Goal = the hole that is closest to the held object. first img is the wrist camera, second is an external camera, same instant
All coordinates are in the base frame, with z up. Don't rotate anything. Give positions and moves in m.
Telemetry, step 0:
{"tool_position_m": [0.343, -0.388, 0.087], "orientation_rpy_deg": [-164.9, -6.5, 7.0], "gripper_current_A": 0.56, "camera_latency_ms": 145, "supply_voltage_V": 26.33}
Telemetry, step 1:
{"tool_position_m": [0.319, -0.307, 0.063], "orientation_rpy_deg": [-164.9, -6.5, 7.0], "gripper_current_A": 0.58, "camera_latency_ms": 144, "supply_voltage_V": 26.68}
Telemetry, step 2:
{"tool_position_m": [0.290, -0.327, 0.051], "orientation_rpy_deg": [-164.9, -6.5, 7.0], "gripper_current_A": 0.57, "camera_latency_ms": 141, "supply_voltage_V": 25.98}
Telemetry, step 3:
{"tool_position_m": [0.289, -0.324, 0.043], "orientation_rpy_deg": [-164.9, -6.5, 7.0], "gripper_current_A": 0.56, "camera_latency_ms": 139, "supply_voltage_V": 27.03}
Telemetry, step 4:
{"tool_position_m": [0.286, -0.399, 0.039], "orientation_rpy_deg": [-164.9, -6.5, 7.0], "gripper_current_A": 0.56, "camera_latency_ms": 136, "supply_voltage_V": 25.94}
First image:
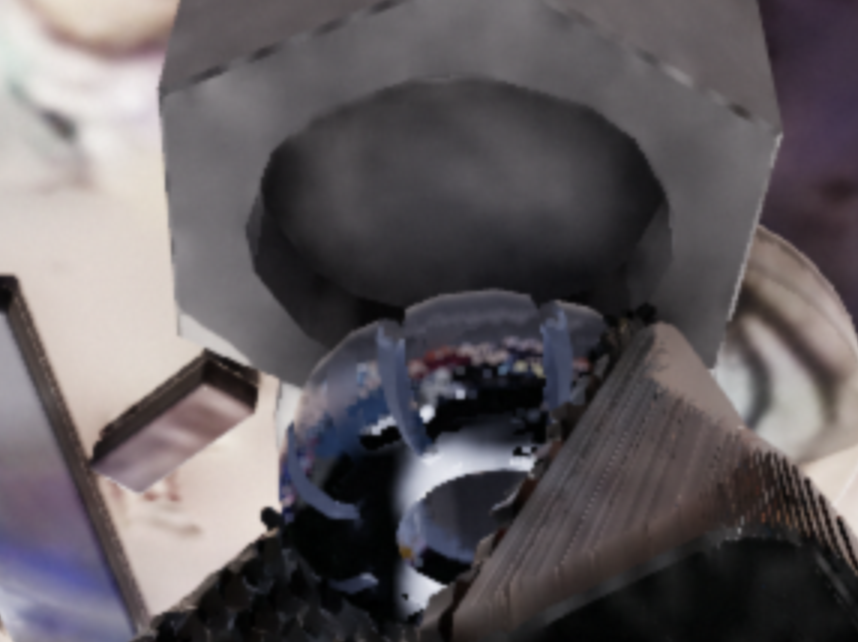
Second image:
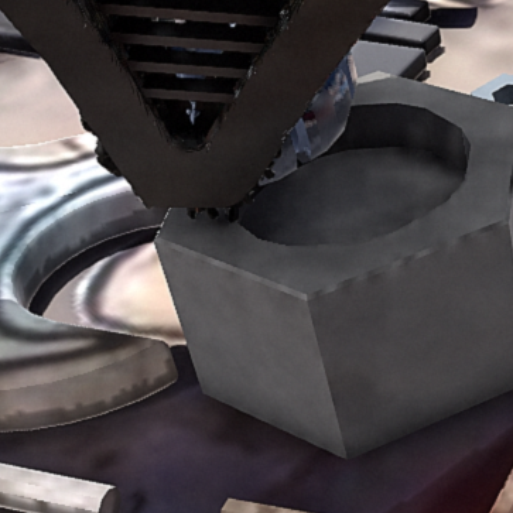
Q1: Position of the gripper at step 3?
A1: [0.289, -0.324, 0.043]

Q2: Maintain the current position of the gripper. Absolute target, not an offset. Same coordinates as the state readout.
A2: [0.286, -0.399, 0.039]

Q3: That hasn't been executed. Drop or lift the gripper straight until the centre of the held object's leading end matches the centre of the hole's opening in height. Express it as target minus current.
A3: [0.000, 0.000, -0.005]

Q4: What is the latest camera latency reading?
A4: 136 ms
